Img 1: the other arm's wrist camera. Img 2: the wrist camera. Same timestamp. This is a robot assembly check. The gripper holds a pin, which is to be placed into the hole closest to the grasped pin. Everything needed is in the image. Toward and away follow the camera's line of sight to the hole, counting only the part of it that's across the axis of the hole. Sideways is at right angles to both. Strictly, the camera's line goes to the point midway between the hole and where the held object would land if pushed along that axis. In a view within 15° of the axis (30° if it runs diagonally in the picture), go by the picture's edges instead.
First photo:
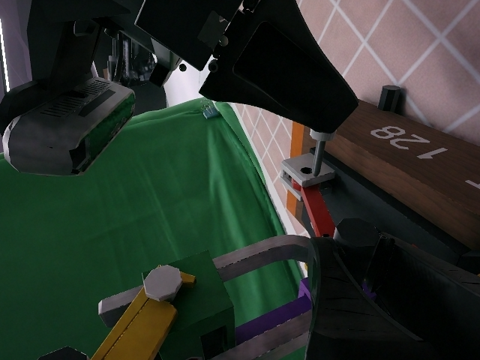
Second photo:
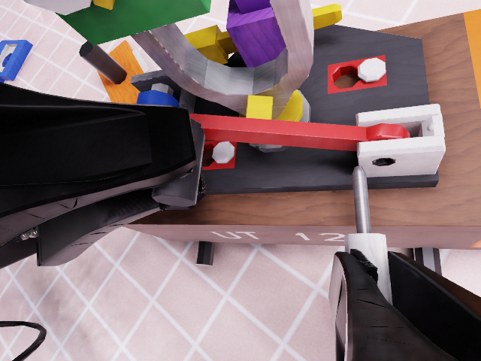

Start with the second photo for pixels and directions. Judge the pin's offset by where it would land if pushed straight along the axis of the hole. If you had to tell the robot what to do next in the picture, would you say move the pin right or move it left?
I'd say move it right.
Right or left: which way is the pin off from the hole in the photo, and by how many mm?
Left, 9 mm
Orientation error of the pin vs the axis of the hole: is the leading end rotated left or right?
Left
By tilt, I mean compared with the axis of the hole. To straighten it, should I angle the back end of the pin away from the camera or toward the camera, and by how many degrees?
Toward the camera, 5 degrees
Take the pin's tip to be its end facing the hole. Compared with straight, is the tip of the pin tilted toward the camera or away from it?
The tip is tilted 5° toward the camera.
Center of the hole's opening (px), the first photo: (306, 170)
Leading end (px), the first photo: (315, 175)
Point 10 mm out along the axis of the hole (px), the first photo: (308, 157)
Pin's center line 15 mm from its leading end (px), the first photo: (319, 154)
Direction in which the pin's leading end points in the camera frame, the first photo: [-0.02, 0.86, 0.51]
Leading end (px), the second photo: (358, 166)
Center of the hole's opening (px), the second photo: (383, 161)
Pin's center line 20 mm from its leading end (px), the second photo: (362, 218)
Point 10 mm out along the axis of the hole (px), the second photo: (385, 187)
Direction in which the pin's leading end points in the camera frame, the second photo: [0.02, -0.96, 0.27]
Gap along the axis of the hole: 0.1 cm
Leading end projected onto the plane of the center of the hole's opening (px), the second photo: (358, 163)
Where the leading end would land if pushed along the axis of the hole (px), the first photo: (314, 177)
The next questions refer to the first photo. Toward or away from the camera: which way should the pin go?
Away from the camera
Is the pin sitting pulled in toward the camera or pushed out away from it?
Pulled in toward the camera, 7 mm.
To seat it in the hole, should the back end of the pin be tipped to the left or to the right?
left
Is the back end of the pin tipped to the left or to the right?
right
